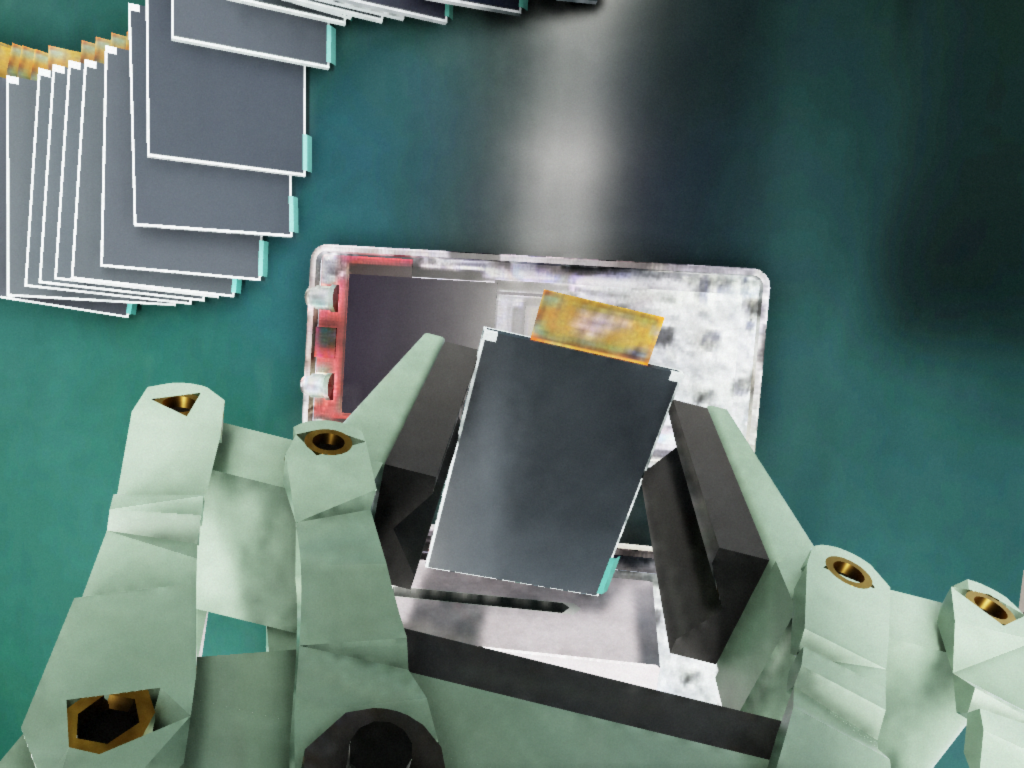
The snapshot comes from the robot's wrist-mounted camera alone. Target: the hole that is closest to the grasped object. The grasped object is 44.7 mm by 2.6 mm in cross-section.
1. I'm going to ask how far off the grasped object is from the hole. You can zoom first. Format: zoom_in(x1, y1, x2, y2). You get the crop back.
zoom_in(260, 250, 760, 750)
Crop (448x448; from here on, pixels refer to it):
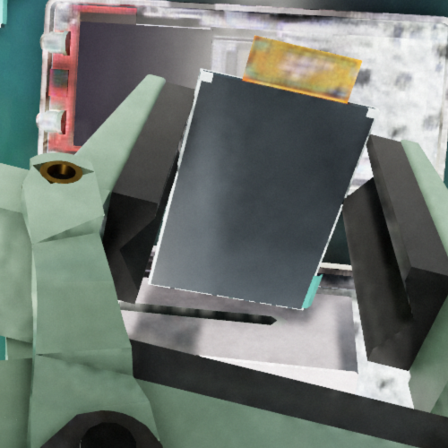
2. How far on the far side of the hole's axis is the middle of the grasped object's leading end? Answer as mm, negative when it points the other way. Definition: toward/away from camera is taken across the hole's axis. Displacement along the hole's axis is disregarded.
-5
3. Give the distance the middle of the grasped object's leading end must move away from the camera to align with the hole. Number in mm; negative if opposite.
+5
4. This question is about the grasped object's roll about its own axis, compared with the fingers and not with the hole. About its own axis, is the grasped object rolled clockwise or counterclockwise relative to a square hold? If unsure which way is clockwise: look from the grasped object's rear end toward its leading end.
Counterclockwise
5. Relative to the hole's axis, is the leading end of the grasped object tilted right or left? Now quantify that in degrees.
12.9° left
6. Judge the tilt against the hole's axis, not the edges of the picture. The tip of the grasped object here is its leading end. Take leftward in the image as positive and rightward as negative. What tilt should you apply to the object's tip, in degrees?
-12.9°
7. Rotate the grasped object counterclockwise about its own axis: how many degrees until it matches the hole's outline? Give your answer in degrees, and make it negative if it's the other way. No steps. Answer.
-8.9
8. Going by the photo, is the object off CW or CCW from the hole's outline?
It's off 8.9° CCW.
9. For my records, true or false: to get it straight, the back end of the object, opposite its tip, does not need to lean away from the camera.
True
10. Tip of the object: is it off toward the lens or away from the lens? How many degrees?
Toward the lens, 4.7°
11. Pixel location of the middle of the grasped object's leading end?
[230, 297]
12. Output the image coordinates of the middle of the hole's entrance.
[196, 313]
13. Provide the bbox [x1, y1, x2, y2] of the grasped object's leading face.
[147, 282, 309, 311]
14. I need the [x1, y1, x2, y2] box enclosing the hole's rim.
[118, 302, 277, 324]
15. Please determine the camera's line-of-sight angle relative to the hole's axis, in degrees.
43.7
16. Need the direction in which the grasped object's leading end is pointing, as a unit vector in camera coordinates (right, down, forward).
[-0.23, 0.89, 0.39]
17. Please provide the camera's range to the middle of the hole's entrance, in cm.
17.8 cm
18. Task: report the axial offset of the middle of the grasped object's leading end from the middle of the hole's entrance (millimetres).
11
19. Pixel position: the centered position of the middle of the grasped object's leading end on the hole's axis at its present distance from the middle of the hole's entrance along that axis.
[196, 285]
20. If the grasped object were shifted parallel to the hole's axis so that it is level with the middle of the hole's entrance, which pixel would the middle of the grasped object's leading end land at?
[229, 325]
